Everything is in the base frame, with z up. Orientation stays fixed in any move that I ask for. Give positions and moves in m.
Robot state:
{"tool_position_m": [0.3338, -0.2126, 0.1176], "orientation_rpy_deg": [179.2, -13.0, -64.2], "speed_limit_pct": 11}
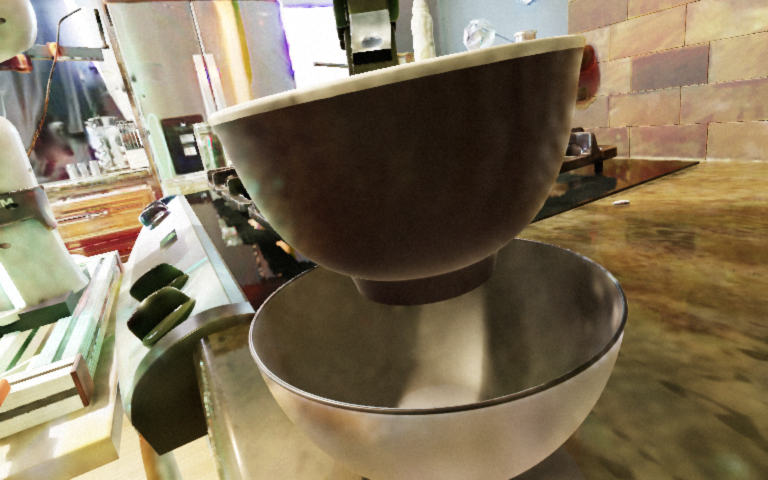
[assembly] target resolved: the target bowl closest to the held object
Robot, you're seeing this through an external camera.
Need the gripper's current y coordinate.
-0.2126
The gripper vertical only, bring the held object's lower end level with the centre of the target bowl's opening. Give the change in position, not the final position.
[0.0000, 0.0000, -0.0029]
